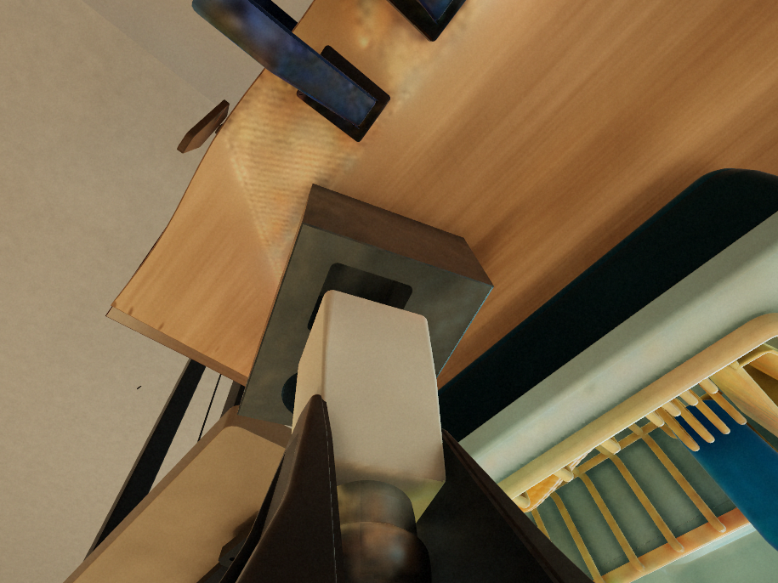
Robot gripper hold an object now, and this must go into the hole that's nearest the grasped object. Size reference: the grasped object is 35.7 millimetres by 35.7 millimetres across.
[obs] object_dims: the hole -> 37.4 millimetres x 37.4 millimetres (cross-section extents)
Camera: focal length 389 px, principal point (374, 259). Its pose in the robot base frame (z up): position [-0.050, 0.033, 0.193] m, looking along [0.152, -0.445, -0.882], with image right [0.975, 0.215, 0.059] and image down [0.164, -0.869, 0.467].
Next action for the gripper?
Shift the object 11.7 mm further from the camera. Then push it straight in.

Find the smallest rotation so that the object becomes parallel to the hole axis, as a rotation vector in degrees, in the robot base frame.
[0, 1, 0]

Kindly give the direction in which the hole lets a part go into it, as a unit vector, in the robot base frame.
[0.00, 0.00, -1.00]

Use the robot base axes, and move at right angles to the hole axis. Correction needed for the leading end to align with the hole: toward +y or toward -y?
-y

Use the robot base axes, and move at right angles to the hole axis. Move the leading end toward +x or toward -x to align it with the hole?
+x

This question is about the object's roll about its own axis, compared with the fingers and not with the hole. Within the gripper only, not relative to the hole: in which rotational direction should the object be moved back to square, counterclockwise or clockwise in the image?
Clockwise

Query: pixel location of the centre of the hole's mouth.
(359, 308)

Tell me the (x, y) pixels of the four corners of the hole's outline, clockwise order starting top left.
(332, 260), (414, 287), (382, 350), (305, 329)

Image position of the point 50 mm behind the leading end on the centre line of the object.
(362, 484)

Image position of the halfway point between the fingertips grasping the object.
(369, 419)

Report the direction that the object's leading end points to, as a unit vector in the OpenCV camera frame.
[-0.04, -0.46, 0.89]

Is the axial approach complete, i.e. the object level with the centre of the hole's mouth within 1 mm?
No

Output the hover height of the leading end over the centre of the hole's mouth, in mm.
36.6 mm

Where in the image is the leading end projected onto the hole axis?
(361, 368)

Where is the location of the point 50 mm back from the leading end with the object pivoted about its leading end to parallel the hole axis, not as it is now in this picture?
(367, 484)

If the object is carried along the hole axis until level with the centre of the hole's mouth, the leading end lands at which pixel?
(358, 286)
